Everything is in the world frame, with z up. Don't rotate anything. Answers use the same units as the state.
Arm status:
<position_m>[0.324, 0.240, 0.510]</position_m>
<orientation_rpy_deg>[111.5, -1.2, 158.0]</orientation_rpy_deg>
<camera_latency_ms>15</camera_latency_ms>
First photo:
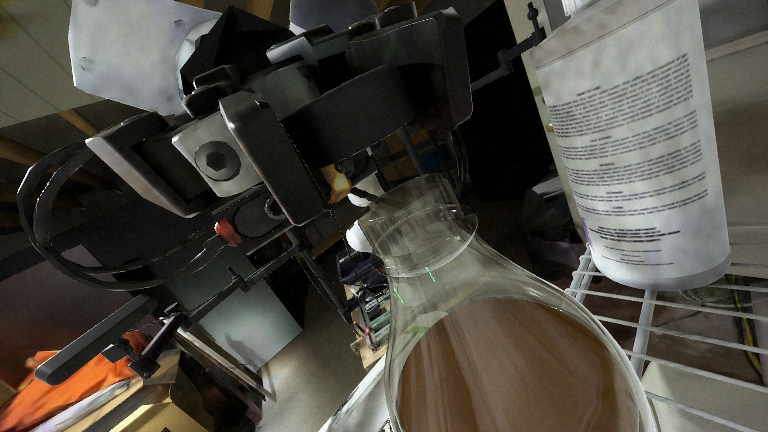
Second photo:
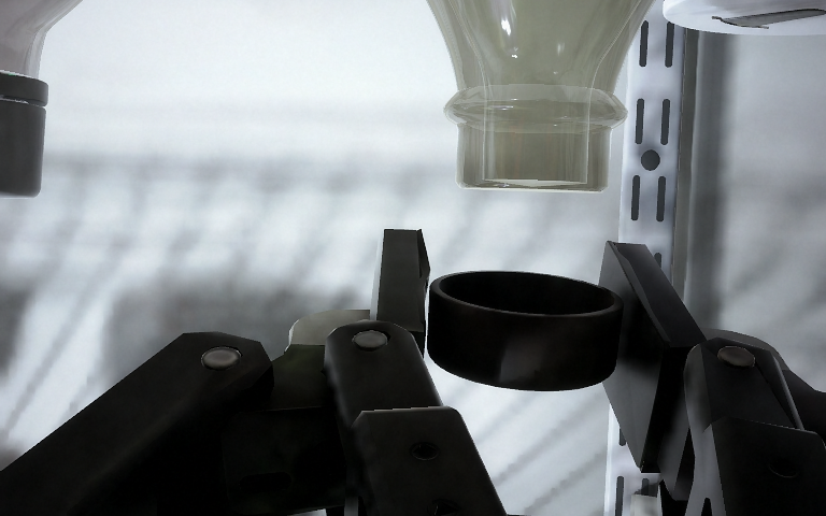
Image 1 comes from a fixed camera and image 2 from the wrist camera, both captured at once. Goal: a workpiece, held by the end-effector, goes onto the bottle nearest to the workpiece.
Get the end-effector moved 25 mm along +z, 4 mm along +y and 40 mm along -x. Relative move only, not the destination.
[-0.040, 0.004, 0.025]
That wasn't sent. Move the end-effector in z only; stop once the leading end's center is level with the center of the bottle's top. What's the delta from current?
[0.000, 0.000, -0.016]
